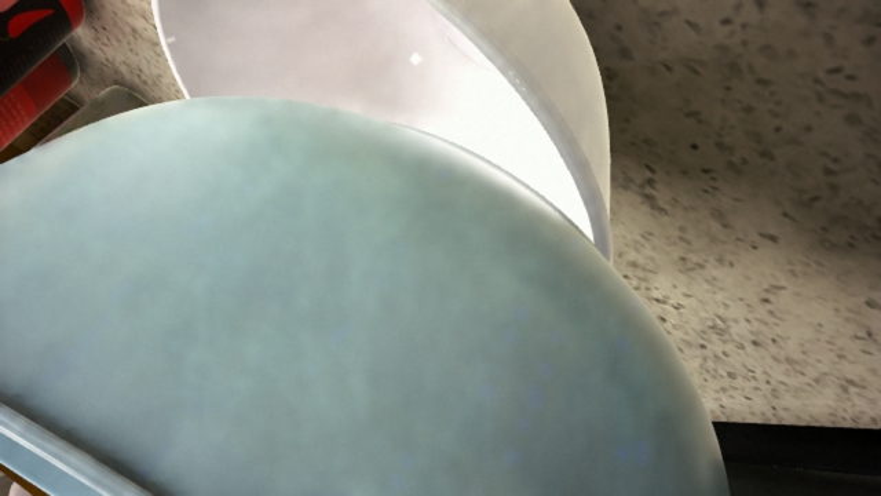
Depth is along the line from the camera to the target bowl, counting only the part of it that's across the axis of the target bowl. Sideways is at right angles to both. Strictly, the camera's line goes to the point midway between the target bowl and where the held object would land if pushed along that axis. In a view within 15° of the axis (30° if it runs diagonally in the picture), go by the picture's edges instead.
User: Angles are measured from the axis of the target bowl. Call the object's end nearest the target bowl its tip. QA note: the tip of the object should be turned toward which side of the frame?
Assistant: Right
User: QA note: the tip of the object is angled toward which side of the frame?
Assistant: Left
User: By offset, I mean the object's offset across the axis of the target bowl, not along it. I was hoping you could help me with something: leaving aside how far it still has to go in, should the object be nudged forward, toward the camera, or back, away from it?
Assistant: back
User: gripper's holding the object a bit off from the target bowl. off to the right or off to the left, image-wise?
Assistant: to the right
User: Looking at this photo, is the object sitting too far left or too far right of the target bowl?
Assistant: It's sitting too far right.
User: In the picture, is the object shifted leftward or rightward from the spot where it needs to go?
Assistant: It's shifted rightward.
